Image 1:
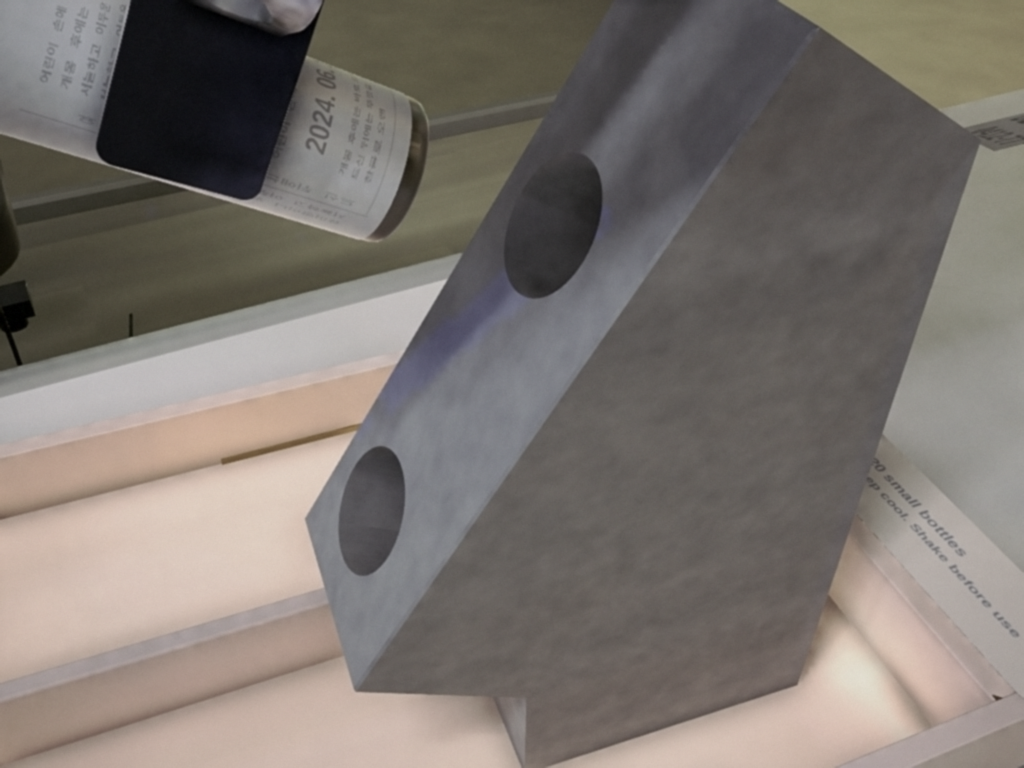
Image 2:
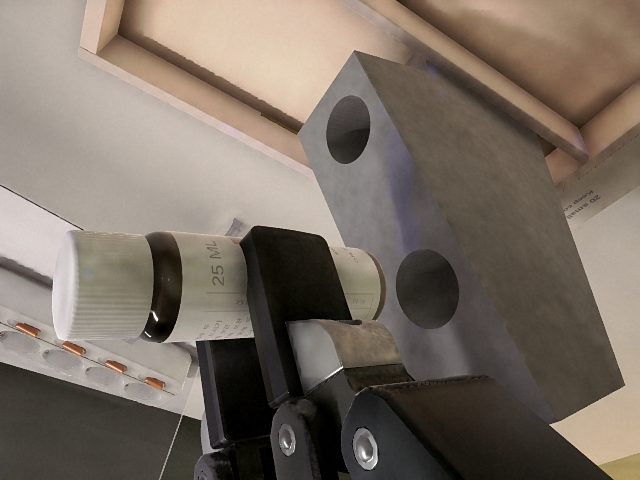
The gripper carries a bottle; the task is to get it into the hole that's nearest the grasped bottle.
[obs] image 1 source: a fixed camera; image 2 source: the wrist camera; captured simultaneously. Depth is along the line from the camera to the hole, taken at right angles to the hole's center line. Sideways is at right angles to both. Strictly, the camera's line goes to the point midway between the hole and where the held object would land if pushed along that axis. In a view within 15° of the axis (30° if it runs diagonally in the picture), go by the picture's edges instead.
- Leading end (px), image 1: (399, 173)
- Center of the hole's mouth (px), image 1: (550, 225)
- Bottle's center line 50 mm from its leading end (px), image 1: (65, 59)
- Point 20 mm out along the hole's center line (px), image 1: (457, 187)
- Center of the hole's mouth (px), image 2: (425, 288)
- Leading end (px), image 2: (360, 289)
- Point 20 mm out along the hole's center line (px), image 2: (382, 294)
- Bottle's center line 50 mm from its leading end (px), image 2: (200, 286)
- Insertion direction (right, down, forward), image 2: [0.79, -0.03, 0.61]
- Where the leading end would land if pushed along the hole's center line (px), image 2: (426, 281)
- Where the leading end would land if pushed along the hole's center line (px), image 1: (541, 229)
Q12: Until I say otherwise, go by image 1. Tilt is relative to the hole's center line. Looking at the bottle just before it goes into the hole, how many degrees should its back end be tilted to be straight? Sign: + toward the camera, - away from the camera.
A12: +5°
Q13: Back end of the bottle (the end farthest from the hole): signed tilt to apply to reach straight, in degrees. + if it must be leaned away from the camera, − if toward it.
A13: -5°
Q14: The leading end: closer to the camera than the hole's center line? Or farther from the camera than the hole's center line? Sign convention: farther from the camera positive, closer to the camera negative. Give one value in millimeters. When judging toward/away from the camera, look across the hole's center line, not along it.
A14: 2.2
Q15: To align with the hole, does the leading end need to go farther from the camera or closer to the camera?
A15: Closer
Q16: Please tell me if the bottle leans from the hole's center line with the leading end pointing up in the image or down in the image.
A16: Up
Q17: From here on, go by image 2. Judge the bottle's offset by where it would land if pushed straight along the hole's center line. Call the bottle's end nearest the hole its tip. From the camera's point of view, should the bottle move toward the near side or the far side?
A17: Toward the far side.
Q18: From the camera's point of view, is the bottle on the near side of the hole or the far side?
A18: The near side.
